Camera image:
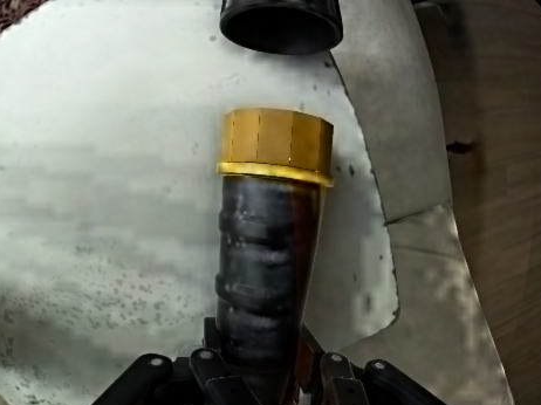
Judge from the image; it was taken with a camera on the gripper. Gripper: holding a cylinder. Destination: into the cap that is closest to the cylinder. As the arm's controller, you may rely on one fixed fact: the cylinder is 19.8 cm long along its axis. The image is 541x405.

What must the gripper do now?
Shift the cylinder 0.0032 m toward the camera. Then slide it straight in.

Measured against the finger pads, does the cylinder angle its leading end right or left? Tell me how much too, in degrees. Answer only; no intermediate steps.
0°

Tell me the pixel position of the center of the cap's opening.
(281, 33)

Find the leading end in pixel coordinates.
(279, 120)

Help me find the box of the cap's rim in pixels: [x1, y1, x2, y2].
[225, 6, 336, 53]

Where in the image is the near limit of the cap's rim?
(281, 6)

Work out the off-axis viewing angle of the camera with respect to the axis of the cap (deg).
62

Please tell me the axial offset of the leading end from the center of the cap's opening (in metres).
0.0427

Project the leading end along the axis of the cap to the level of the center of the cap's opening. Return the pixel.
(282, 36)

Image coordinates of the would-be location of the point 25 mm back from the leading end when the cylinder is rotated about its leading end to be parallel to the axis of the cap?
(275, 176)

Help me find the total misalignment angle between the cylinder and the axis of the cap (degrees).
1
